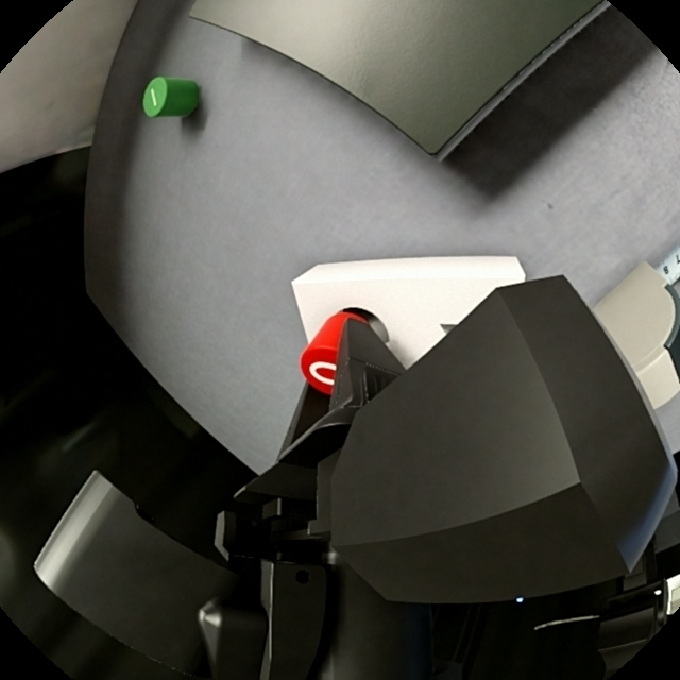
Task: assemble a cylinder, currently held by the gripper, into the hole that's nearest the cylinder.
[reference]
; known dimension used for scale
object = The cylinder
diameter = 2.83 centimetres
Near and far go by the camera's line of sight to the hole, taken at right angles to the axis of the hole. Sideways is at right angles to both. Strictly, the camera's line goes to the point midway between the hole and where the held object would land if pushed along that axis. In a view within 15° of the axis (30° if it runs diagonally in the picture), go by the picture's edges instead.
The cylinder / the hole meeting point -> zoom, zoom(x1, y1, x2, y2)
zoom(290, 270, 420, 400)
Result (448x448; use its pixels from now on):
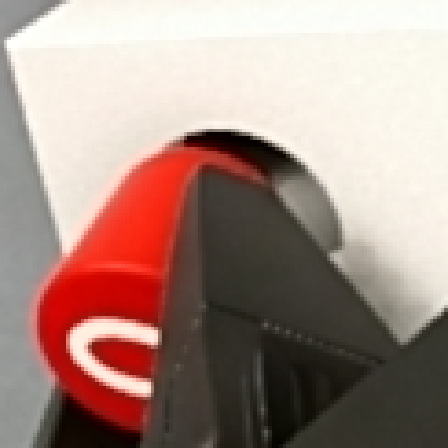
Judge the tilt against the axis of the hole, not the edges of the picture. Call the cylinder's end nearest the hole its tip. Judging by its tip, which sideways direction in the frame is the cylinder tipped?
Left
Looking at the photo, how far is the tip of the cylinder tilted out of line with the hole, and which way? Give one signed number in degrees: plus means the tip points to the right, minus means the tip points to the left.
-5.4°
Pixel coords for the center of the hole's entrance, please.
(237, 228)
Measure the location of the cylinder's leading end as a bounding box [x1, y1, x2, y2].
[114, 144, 302, 308]
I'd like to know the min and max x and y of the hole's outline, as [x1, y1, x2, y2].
[136, 128, 343, 320]
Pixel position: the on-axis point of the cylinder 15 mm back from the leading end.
(171, 293)
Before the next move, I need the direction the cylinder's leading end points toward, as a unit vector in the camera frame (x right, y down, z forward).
[0.33, -0.57, 0.75]
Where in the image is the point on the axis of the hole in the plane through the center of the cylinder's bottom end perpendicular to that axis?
(231, 236)
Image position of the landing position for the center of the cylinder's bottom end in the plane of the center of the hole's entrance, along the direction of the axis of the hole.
(212, 222)
